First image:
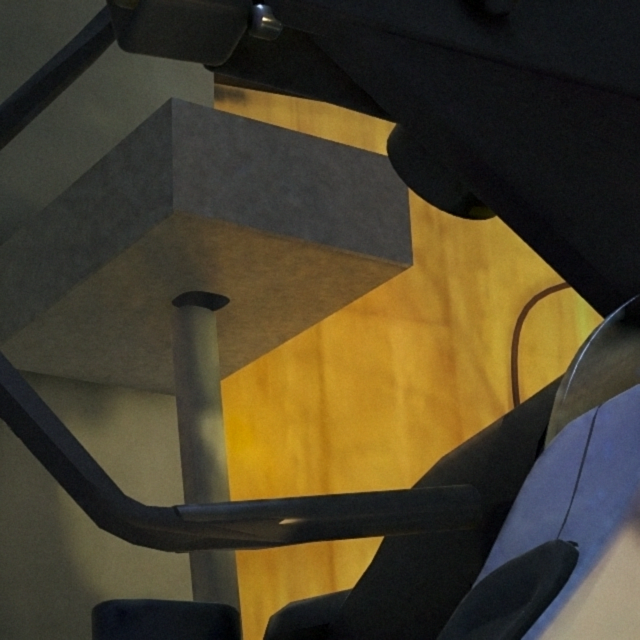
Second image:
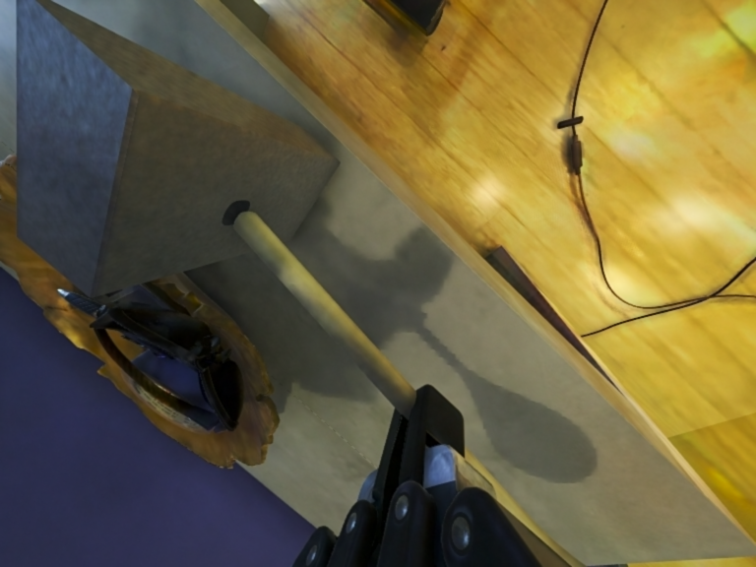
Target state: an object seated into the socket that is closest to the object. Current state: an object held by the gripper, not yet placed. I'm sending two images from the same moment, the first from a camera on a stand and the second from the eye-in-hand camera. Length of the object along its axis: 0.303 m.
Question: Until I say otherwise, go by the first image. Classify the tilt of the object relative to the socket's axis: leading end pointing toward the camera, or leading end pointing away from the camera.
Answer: away

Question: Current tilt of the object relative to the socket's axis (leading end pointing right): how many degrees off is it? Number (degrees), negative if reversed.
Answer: -3

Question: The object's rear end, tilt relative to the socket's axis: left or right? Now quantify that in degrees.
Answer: 3 deg right

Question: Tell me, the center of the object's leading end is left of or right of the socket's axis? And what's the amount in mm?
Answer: 2 mm left

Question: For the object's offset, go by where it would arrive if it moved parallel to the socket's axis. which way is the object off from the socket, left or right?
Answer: left
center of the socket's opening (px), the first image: (200, 301)
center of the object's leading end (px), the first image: (192, 313)
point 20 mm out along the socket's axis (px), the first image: (202, 376)
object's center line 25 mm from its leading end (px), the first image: (199, 402)
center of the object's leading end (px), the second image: (243, 219)
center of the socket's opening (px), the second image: (236, 213)
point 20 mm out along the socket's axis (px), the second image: (272, 245)
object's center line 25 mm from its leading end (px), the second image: (281, 260)
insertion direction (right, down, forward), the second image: [-0.74, -0.68, -0.06]
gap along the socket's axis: 3 mm
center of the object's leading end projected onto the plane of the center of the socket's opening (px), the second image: (238, 215)
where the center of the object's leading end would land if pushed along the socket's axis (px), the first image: (192, 303)

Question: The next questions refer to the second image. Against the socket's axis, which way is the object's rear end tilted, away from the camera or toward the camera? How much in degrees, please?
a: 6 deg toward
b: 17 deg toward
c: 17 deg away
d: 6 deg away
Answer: a
